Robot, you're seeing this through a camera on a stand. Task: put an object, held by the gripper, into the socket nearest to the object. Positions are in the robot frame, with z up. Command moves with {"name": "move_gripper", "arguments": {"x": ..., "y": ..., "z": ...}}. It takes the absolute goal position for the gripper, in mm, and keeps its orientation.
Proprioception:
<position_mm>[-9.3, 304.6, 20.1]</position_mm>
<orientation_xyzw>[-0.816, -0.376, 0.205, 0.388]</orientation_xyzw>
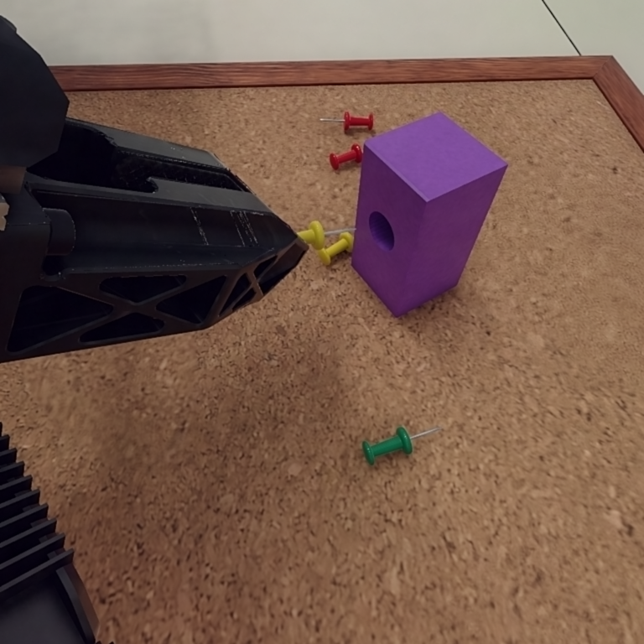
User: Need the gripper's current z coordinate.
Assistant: 20.1 mm
